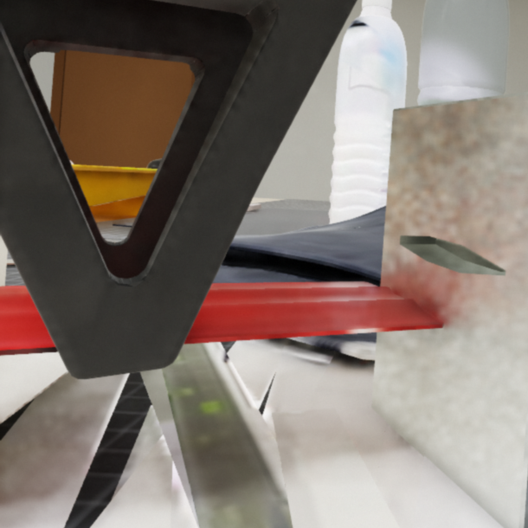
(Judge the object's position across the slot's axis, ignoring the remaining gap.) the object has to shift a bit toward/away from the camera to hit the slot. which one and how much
toward, 21 mm
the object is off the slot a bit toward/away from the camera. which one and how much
away, 21 mm
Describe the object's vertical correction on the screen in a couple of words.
Move it up
